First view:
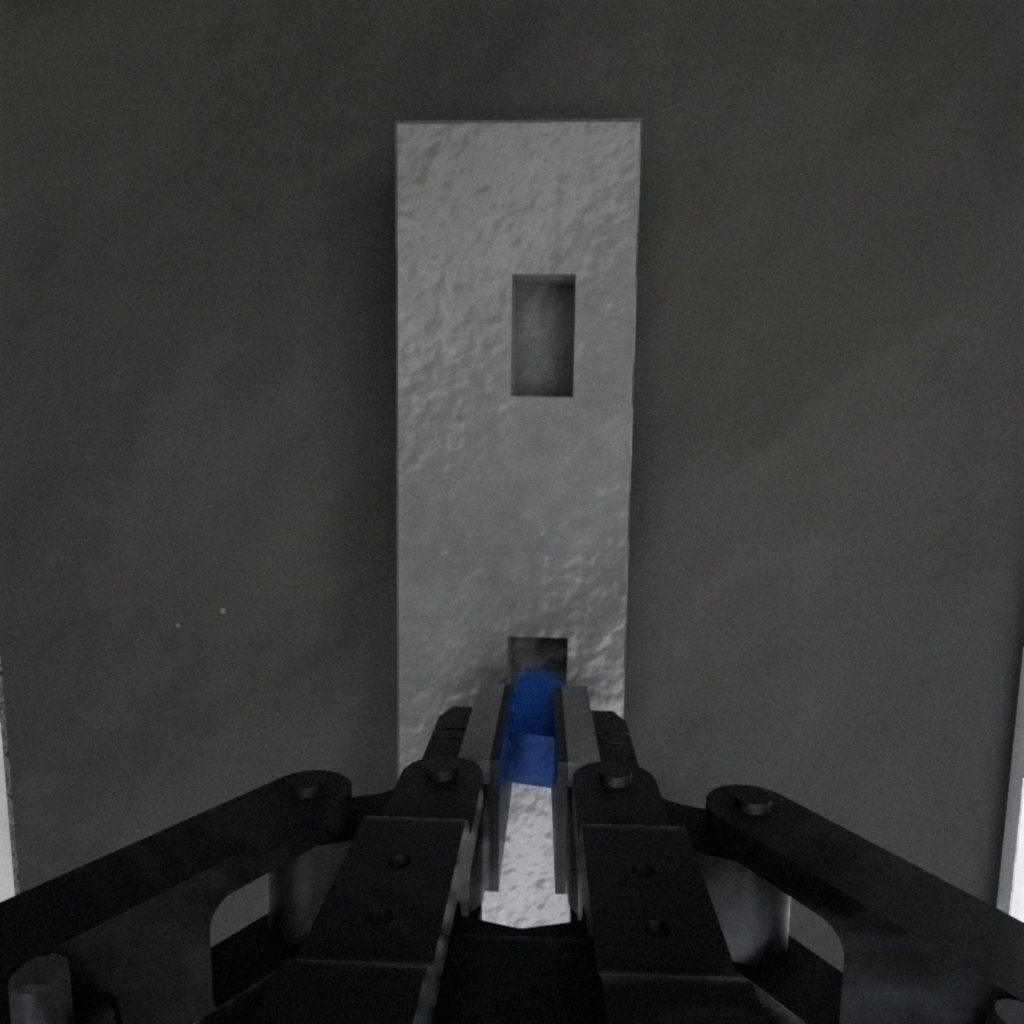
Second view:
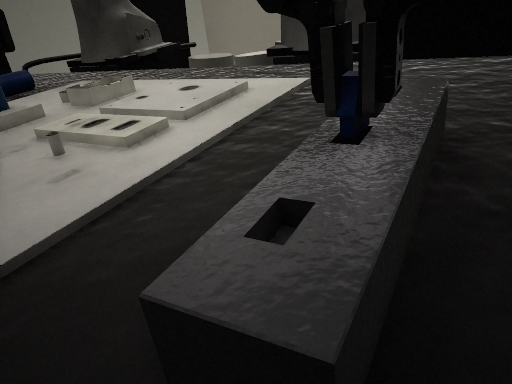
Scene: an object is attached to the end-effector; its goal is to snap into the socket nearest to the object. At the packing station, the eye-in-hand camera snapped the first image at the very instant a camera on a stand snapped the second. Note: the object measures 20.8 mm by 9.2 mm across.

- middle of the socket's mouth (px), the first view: (536, 692)
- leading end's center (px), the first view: (534, 709)
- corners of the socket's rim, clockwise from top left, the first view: (507, 636), (567, 638), (565, 748), (506, 746)
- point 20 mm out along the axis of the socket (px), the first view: (533, 729)
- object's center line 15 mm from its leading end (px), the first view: (532, 737)
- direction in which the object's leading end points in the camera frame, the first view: [0.05, -0.10, 0.99]
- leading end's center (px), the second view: (355, 130)
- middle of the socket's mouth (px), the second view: (352, 134)
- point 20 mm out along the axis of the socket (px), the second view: (351, 89)
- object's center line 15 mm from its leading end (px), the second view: (354, 97)
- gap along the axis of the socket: 1 mm
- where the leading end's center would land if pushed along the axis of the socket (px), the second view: (355, 131)
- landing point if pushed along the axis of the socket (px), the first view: (534, 708)
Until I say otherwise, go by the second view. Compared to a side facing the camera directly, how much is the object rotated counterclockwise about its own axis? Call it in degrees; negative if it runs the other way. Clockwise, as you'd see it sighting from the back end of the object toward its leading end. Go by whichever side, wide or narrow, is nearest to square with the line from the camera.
-23
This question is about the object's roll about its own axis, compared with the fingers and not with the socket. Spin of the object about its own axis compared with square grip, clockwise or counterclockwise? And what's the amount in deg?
7° clockwise
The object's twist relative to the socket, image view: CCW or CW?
CW
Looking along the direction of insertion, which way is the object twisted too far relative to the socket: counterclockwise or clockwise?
clockwise
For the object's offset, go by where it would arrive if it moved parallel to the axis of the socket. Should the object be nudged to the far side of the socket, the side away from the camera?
No
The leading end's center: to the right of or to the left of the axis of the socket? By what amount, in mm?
1 mm right
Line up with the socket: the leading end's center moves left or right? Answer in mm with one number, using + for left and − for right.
1
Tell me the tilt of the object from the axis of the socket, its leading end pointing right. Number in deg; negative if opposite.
1
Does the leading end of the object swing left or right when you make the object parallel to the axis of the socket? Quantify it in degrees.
1° left
